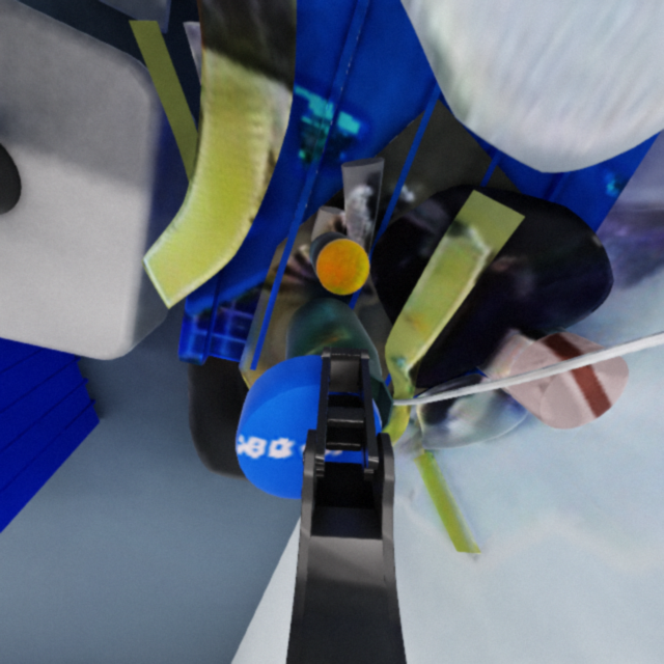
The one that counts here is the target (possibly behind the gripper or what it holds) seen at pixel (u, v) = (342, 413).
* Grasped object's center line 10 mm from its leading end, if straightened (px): (309, 424)
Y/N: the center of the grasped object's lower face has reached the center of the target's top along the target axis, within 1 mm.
No
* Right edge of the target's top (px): (393, 403)
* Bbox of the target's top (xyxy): [289, 368, 392, 452]
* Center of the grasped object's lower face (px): (308, 412)
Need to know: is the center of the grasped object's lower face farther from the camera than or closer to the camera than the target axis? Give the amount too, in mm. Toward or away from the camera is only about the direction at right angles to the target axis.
13.2 mm closer
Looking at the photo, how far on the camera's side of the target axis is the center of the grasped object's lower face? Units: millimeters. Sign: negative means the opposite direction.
13.2
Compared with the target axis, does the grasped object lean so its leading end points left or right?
Left
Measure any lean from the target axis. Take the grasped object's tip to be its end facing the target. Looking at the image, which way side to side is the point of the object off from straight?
Left
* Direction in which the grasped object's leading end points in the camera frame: [-0.18, -0.37, 0.91]
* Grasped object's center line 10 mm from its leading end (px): (310, 423)
